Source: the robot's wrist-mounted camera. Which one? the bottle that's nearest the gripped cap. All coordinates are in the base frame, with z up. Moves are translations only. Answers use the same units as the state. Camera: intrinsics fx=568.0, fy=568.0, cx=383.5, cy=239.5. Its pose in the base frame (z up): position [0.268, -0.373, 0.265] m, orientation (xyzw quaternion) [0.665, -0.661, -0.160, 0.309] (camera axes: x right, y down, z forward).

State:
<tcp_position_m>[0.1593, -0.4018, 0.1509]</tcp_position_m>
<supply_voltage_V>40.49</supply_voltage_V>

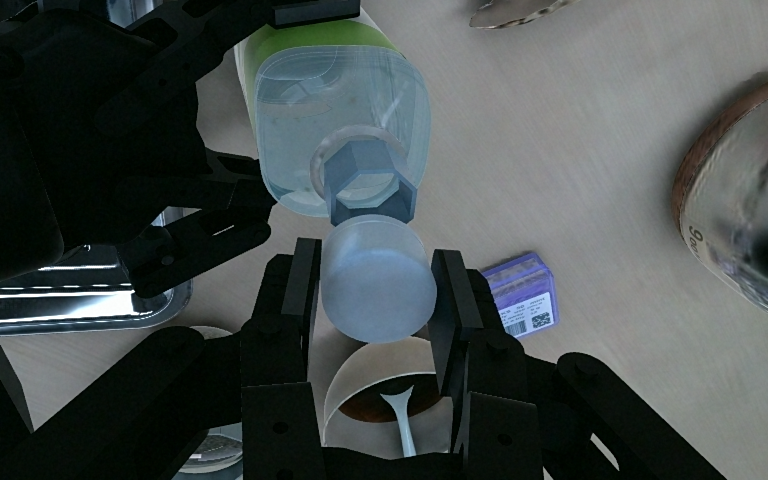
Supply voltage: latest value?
40.49 V

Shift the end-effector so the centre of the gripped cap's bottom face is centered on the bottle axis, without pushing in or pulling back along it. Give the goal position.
[0.1729, -0.4028, 0.1509]

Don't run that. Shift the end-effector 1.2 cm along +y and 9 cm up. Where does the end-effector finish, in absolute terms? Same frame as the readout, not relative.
[0.1593, -0.3898, 0.2409]
